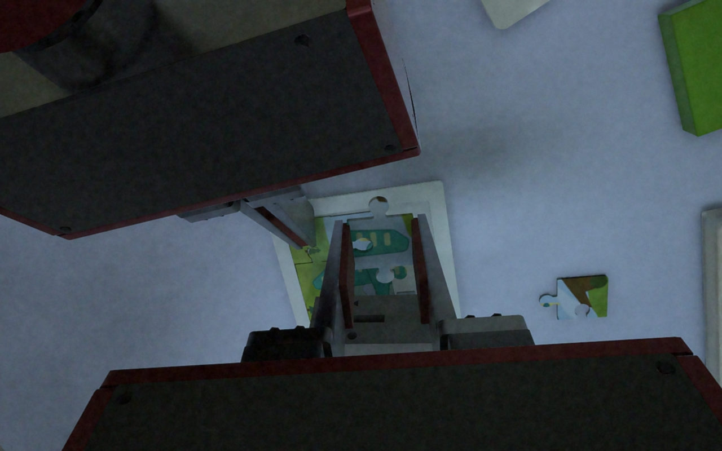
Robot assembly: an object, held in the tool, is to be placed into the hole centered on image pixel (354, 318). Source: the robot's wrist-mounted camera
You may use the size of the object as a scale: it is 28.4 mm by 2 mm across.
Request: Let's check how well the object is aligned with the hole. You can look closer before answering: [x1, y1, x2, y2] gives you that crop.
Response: [300, 150, 510, 360]
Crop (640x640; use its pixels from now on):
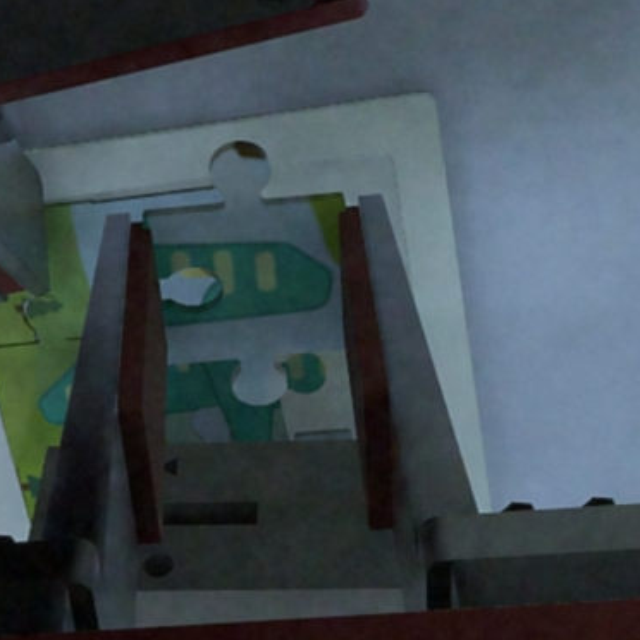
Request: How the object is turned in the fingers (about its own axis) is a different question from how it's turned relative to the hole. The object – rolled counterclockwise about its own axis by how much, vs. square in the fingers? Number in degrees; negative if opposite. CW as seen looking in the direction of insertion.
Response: 1
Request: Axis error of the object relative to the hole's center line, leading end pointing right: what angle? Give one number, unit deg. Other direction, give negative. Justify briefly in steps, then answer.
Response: Leading end at (261, 401)
30 mm back along its center line: (247, 252)
If it were straight, that would be at (242, 252)
The difference has a component of 4.7 px right
At about 6.98 px/mm, that's 4.7 / 6.98 = 0.7 mm
Its rear end leans asin(0.7 / 30) = 1° that way, so its leading end points left
Final answer: -1
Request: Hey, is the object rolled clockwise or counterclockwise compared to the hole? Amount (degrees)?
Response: Counterclockwise, 6°
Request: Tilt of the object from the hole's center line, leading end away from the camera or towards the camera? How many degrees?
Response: Away, 1°
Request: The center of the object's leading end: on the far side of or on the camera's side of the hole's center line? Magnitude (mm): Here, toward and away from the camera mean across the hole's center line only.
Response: Camera's side, 3.4 mm
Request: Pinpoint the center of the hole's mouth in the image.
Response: (164, 514)
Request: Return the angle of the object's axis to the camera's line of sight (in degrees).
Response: 45°
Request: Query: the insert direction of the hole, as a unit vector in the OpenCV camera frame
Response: [0.12, 0.78, 0.61]
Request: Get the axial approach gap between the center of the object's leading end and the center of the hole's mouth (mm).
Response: 26.1 mm
